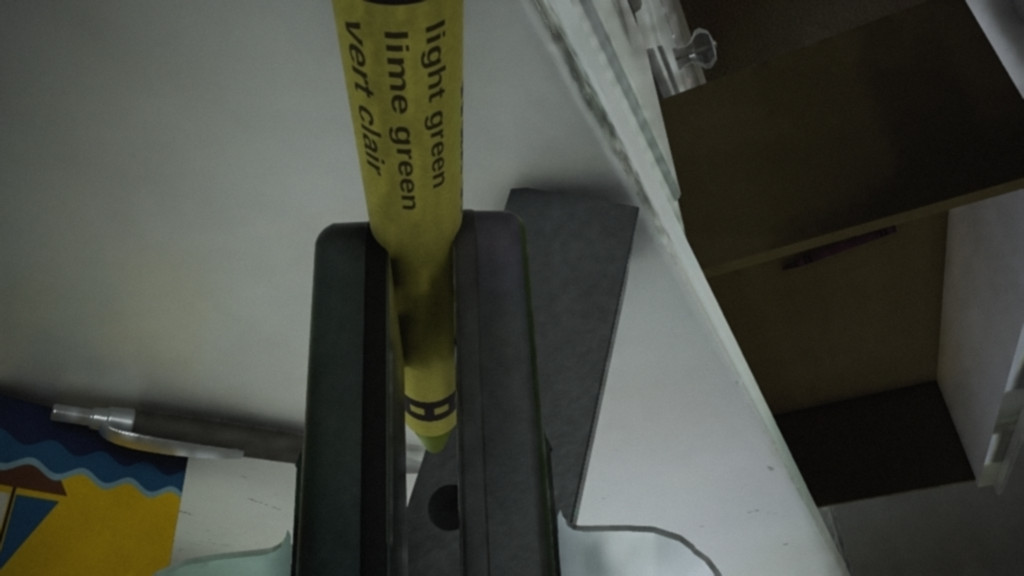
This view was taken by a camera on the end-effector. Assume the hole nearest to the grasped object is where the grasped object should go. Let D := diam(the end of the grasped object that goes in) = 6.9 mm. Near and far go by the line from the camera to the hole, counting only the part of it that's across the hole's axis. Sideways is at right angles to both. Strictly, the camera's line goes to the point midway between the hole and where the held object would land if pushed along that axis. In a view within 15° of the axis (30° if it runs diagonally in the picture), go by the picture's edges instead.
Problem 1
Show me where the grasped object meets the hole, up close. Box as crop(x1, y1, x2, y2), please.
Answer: crop(320, 350, 530, 560)
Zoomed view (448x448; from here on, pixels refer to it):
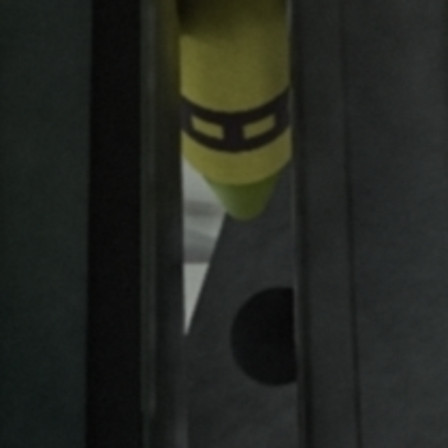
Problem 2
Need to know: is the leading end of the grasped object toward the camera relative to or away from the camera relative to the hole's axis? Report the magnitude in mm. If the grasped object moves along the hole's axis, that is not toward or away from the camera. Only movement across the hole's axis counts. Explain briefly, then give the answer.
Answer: Leading end at (245, 200), hole at (278, 335)
Gap along the axis ≈ 22.1 mm
Pushed straight in, it lands at (281, 291)
Its miss has a component of 38.5 px away from the camera
Scale that way ≈ 12.14 px/mm
Offset = 38.5 / 12.14 = 3.2 mm
Answer: Away, 3.2 mm
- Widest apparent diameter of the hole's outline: 101 px
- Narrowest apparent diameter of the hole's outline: 95 px
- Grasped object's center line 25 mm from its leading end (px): (232, 45)
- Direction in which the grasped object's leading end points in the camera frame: [-0.06, 0.53, 0.85]
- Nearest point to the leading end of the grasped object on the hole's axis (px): (241, 250)
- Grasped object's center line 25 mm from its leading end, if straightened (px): (184, 50)
